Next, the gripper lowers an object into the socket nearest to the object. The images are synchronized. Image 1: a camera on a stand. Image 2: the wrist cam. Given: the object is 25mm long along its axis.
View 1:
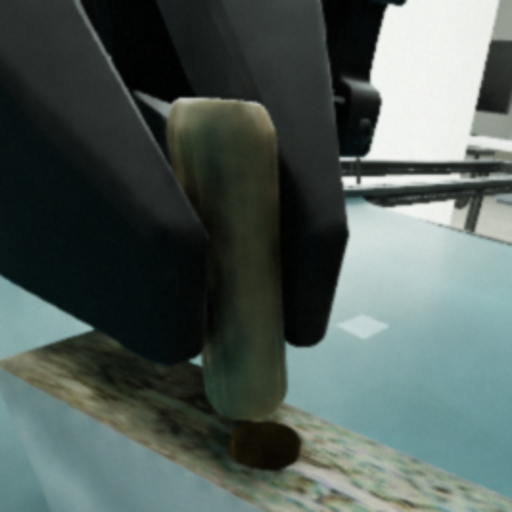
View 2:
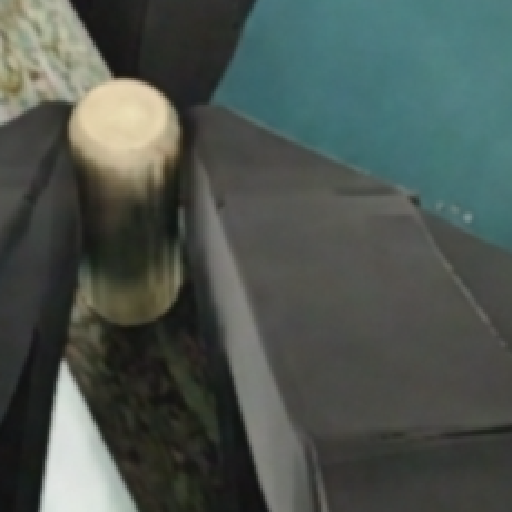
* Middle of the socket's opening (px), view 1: (265, 444)
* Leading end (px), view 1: (249, 407)
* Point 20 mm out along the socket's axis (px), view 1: (263, 230)
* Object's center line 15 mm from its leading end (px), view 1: (233, 248)
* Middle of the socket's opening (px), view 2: (129, 283)
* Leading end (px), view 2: (130, 293)
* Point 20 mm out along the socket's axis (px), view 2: (120, 121)
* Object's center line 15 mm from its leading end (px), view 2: (126, 188)
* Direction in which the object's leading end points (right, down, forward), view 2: [0.03, 0.61, 0.79]
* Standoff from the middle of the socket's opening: 2.7 mm
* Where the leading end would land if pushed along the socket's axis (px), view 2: (131, 314)
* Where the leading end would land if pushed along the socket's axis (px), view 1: (250, 429)
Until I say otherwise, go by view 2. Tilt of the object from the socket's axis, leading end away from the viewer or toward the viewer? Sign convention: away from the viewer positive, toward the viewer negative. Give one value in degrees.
6
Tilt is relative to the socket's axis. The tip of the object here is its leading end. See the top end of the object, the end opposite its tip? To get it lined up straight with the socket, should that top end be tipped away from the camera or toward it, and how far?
Away from the camera, 6 degrees.
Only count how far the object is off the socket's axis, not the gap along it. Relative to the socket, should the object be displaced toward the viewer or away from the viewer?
Away from the viewer
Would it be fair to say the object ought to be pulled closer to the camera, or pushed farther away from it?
pushed
